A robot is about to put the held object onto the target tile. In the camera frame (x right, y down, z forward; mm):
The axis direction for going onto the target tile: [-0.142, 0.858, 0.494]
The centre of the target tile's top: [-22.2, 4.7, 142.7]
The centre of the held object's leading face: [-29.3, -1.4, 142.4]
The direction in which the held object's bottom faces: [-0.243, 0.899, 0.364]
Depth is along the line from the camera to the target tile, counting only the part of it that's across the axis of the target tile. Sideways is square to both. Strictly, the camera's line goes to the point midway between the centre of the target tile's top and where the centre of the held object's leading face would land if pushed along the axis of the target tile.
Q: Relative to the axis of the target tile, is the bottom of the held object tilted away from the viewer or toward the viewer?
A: Toward
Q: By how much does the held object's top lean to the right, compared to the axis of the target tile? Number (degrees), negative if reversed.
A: 7
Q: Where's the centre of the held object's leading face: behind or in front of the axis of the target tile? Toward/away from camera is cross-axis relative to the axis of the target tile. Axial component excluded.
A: Behind
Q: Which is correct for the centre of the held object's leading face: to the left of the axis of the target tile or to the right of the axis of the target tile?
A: Left
